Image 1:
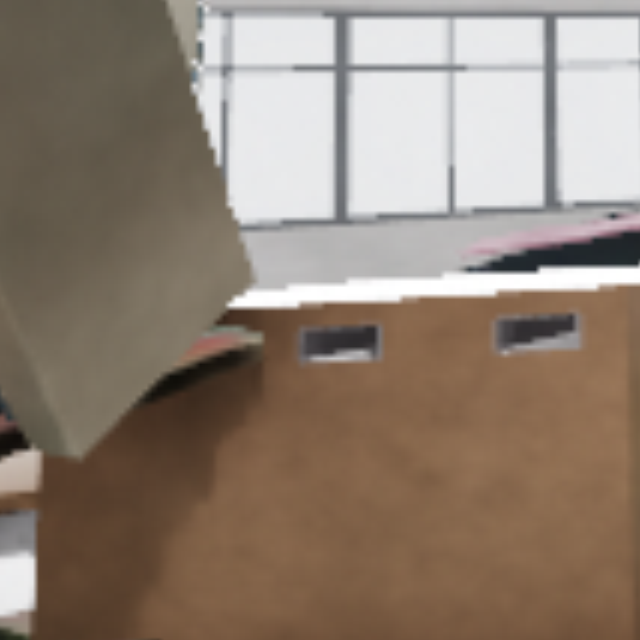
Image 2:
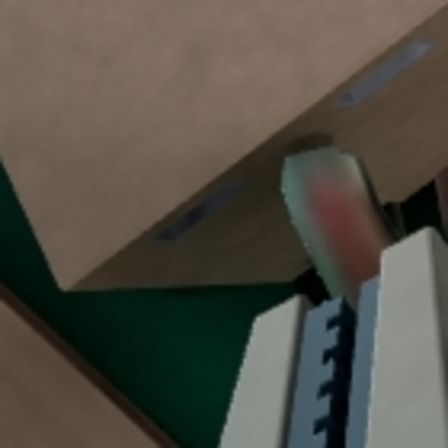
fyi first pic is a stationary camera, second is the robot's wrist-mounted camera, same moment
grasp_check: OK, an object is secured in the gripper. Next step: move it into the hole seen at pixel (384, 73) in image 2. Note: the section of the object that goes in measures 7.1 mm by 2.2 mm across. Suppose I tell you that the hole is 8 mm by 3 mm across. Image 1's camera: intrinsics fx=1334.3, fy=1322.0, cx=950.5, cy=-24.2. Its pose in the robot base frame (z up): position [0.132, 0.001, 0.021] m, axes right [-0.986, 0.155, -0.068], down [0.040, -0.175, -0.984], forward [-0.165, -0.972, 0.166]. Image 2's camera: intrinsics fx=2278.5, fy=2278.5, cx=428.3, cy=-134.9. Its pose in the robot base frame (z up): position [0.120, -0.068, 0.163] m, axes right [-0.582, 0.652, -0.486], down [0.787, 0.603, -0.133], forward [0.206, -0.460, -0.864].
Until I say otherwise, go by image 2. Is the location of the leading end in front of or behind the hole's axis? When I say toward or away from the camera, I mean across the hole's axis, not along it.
behind
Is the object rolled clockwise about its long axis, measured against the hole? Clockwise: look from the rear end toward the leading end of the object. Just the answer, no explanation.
yes
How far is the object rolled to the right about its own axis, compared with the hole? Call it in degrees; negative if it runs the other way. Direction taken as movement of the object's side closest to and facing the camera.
9.8
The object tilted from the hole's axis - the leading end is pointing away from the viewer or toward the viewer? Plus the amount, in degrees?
toward, 8.1°
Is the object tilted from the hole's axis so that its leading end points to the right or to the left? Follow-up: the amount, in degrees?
left, 1.1°
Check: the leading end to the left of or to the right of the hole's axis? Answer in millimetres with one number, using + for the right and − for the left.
-8.3
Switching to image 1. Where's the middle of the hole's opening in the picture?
(339, 343)
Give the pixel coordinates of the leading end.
(249, 338)
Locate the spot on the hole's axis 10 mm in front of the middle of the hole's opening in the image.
(275, 356)
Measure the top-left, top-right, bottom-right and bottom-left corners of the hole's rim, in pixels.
(302, 330), (378, 325), (377, 357), (301, 361)
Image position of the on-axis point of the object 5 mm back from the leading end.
(213, 351)
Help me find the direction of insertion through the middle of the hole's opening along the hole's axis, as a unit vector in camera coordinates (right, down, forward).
[0.13, 0.16, 0.98]
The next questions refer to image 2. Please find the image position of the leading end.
(302, 148)
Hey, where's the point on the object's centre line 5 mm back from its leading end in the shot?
(333, 204)
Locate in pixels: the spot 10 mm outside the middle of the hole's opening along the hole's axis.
(445, 184)
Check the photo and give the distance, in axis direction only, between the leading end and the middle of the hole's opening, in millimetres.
1.3 mm
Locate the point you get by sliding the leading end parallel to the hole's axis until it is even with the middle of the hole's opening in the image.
(295, 134)
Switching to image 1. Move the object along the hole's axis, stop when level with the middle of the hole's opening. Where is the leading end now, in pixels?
(258, 337)
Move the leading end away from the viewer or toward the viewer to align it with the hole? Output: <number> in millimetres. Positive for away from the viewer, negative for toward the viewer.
-8.5
